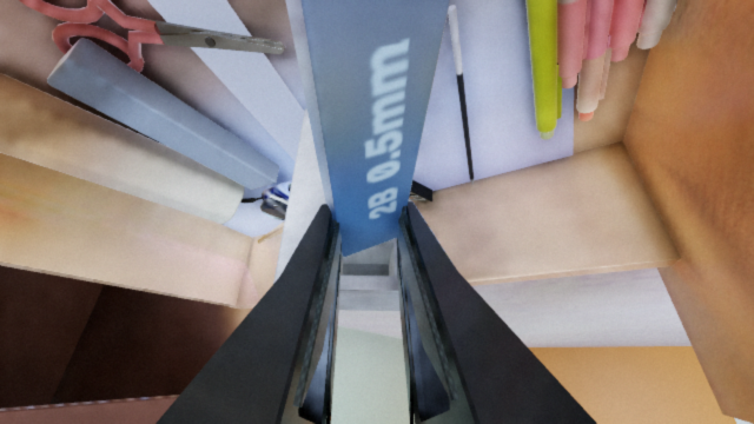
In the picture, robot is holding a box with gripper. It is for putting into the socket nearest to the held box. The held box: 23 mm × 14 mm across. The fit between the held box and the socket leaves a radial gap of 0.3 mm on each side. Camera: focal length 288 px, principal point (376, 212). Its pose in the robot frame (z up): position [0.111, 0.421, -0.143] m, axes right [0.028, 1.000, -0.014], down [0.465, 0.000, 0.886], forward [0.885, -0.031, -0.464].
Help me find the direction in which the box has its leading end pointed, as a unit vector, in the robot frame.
[0.99, -0.06, 0.11]
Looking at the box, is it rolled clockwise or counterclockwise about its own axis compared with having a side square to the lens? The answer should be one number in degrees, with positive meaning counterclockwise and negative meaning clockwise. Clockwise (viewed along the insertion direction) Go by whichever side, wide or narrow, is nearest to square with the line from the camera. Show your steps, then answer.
Across its leading end, its midline runs from (336, 242) to (393, 221)
Square to the camera, that would run from (334, 231) to (396, 231)
So it's rolled about 22° counterclockwise
=> 22
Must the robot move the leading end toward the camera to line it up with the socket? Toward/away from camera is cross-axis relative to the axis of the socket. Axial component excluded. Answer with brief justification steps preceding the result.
Leading end at (365, 231), socket at (365, 257)
Gap along the axis ≈ 14.6 mm
Pushed straight in, it lands at (365, 245)
Its miss has a component of 12.0 px away from the camera
Scale that way ≈ 2.3 px/mm
Offset = 12.0 / 2.3 = 5.2 mm
=> yes
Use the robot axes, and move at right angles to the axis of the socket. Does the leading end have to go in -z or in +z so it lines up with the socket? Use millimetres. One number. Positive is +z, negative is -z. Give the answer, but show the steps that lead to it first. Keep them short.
Move right ≈ -0.3 mm, along [0.06, 1.00, -0.04]
Move away from the camera ≈ -5.2 mm, along [0.00, -0.04, -1.00]
z: -0.3 × -0.04 + -5.2 × -1.0 = 5.2 mm
=> 5.2
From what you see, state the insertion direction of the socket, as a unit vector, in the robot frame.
[1.00, -0.06, 0.00]
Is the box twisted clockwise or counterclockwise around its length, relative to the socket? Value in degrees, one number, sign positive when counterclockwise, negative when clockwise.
24
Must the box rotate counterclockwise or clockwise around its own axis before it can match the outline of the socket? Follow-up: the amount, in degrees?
clockwise, 24 deg
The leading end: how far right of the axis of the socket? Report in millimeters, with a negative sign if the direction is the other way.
0.3
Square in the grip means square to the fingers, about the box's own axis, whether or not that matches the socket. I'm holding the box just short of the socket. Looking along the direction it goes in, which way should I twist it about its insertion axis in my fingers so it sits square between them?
Clockwise
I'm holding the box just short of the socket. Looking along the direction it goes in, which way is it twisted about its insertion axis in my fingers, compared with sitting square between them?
Counterclockwise
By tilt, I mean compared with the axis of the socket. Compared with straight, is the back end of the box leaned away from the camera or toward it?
Away from the camera
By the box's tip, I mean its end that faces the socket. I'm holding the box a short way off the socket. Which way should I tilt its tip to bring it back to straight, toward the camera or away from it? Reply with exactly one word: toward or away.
away
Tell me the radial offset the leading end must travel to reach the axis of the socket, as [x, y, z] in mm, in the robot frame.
[0.0, -0.1, 5.2]
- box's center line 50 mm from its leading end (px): (365, 122)
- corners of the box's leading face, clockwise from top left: (330, 226), (386, 207), (401, 236), (342, 258)
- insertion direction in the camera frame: [-0.03, 0.46, 0.89]
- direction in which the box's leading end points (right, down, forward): [-0.03, 0.55, 0.83]
